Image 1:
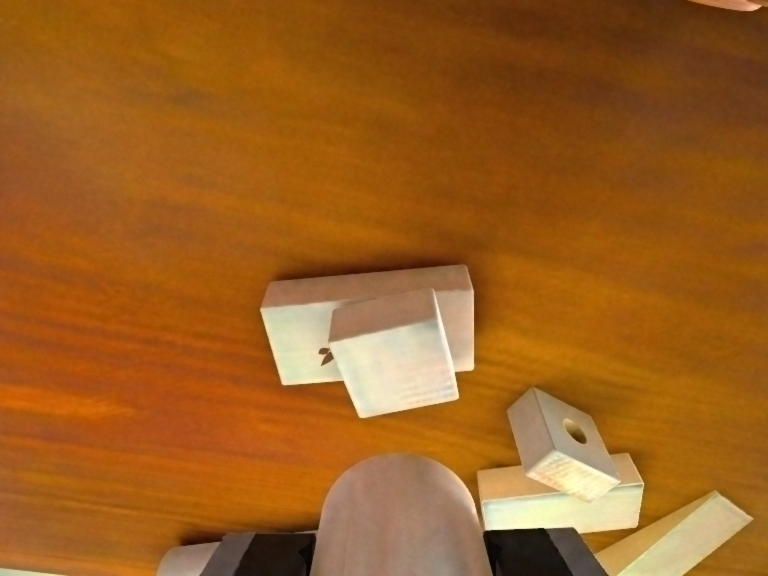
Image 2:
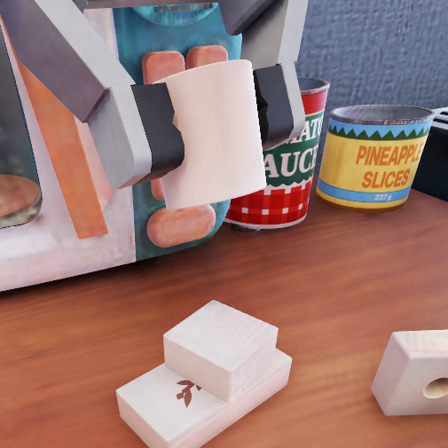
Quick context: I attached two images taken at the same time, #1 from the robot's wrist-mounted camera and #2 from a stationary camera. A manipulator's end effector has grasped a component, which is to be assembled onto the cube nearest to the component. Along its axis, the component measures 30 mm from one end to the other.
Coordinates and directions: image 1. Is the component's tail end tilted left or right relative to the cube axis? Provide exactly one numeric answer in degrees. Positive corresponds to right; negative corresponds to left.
0.0
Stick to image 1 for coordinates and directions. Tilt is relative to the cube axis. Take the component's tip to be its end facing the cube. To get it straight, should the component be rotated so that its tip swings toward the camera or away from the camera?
Toward the camera
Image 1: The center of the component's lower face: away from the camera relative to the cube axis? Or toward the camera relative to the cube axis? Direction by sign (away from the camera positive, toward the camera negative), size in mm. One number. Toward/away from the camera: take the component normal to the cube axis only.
-5
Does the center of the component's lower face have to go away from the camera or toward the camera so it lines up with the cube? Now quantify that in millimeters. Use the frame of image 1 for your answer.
5 mm away
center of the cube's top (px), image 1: (395, 372)
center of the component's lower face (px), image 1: (398, 521)
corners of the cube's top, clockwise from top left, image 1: (325, 342), (438, 317), (460, 400), (359, 420)
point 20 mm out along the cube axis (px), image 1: (397, 430)
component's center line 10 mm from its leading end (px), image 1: (400, 562)
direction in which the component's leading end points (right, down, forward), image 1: [0.01, -0.23, 0.97]
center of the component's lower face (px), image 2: (215, 197)
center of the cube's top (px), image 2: (220, 331)
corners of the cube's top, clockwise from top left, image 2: (161, 334), (212, 298), (280, 327), (230, 371)
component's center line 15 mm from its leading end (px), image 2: (205, 140)
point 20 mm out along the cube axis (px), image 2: (223, 281)
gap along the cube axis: 46 mm
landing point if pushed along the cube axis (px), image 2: (211, 325)
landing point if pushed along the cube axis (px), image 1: (393, 359)
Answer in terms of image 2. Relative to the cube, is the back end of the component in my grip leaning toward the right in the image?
No
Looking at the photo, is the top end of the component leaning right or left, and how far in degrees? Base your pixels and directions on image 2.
Left, 12.5°
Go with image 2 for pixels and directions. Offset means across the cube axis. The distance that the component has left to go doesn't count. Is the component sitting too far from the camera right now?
Yes
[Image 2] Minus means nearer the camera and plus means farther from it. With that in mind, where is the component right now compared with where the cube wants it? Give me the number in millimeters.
+3 mm
